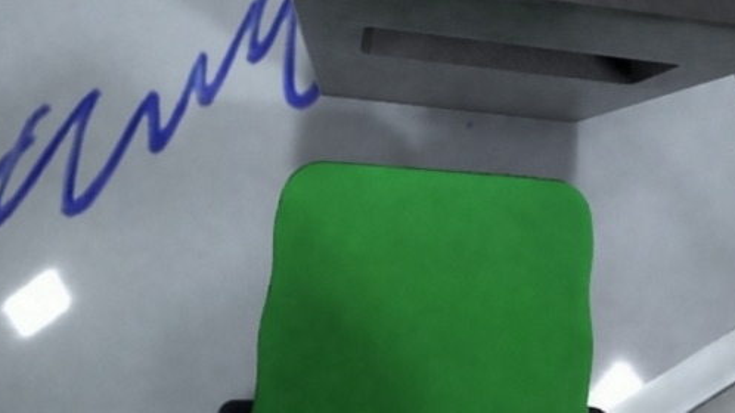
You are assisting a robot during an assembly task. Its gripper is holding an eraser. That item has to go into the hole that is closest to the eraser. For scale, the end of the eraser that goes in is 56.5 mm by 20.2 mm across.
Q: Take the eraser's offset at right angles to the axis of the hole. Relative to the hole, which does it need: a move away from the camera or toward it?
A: toward
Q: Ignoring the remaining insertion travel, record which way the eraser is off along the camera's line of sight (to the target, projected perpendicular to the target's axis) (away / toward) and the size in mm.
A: Away, 4.1 mm
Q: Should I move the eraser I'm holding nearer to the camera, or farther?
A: I should move it nearer.
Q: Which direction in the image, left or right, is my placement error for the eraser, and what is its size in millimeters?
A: Left, 12.9 mm
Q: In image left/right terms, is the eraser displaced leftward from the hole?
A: Yes
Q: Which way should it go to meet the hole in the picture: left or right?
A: Right
